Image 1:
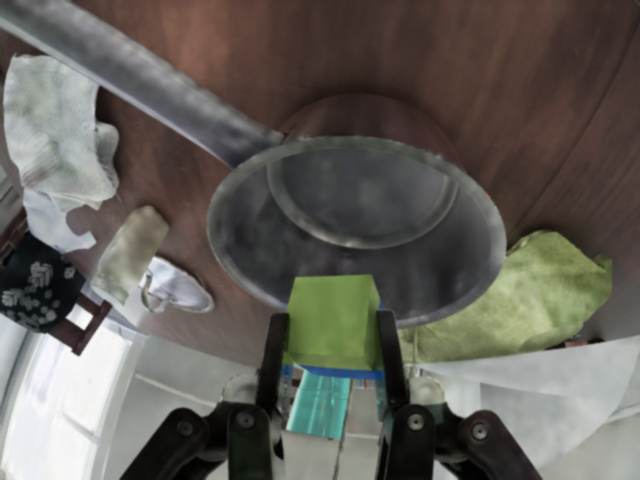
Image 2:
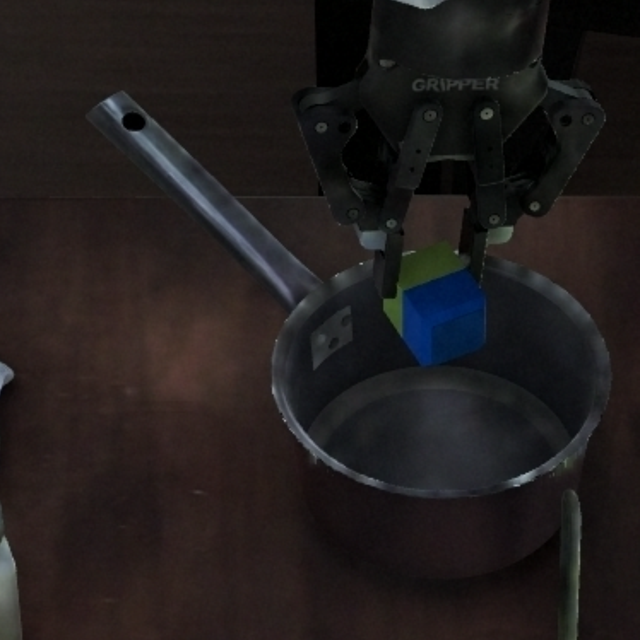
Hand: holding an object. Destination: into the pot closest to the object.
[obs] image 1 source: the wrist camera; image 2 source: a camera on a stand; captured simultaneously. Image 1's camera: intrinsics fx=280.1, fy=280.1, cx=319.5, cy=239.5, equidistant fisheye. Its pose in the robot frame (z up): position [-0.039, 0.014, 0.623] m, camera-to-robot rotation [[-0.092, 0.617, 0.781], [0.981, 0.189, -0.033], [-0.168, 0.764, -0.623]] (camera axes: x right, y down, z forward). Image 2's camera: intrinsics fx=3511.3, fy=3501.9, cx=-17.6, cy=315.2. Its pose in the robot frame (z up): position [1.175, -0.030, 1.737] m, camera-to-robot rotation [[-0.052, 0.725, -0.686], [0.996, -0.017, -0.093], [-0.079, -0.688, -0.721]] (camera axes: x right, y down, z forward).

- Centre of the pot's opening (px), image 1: (351, 274)
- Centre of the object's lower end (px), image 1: (345, 299)
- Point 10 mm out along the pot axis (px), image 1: (349, 290)
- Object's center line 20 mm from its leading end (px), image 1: (338, 341)
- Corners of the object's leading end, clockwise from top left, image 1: (295, 276), (371, 274), (386, 317), (326, 317)
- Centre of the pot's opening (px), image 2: (439, 369)
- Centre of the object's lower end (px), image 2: (434, 328)
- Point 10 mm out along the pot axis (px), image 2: (440, 354)
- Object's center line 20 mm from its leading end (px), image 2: (435, 298)
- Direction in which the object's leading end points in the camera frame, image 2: [0.09, 0.67, 0.73]
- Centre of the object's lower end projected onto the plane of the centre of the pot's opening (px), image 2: (434, 357)
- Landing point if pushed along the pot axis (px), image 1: (349, 264)
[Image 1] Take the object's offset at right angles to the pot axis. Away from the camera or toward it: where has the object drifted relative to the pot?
Toward it
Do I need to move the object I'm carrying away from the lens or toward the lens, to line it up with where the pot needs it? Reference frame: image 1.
I need to move it away from the lens.
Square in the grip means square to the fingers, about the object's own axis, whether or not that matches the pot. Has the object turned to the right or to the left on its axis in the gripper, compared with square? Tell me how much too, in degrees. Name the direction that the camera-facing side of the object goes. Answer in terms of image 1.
16.0° left
